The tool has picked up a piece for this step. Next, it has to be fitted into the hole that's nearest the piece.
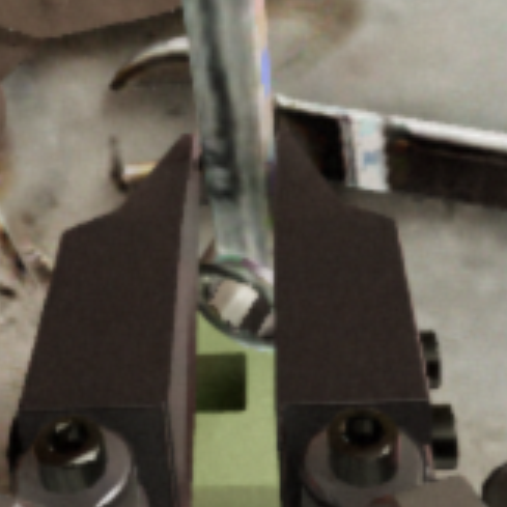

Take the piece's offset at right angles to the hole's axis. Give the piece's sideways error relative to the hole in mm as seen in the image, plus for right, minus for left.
+13.0 mm
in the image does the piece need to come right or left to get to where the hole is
left
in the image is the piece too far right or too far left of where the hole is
too far right
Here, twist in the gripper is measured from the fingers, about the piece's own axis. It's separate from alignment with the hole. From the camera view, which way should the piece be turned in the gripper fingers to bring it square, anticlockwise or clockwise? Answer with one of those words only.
anticlockwise
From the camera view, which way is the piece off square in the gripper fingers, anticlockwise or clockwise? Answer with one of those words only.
clockwise
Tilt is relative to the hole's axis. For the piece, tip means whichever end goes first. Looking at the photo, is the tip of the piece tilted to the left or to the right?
To the right.
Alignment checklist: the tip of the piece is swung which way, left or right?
right
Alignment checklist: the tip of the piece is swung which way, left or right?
right
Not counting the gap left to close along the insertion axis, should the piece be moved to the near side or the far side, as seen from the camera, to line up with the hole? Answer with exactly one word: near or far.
far
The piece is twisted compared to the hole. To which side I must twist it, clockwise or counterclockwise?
Counterclockwise
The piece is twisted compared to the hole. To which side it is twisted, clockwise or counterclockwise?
Clockwise
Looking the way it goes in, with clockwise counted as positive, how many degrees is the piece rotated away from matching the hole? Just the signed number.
+26.7
